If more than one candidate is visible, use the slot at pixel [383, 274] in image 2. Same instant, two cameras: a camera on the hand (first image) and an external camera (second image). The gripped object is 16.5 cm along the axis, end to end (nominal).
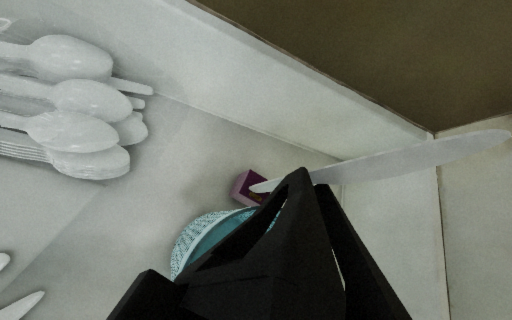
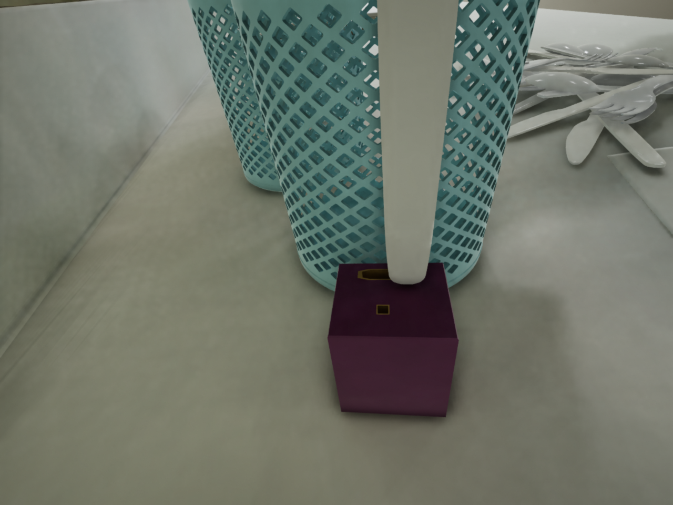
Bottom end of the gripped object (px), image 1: (252, 190)
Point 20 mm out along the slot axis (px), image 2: (381, 211)
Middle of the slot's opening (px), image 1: (255, 196)
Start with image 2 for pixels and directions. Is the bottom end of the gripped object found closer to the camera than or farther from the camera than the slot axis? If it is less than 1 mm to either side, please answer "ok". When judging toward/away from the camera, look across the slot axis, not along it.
Closer
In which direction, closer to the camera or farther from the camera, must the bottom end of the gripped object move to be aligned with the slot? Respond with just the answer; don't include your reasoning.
Farther
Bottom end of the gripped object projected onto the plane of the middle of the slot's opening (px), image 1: (251, 190)
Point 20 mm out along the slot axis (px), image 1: (264, 195)
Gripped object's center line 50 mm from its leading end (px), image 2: (411, 71)
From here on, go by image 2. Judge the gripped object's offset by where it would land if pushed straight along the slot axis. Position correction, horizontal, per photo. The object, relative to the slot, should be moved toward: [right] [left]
Left
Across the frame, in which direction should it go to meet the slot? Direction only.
left
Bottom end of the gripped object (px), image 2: (406, 282)
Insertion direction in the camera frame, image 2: [0.10, 0.78, 0.61]
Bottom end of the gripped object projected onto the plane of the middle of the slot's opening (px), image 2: (406, 283)
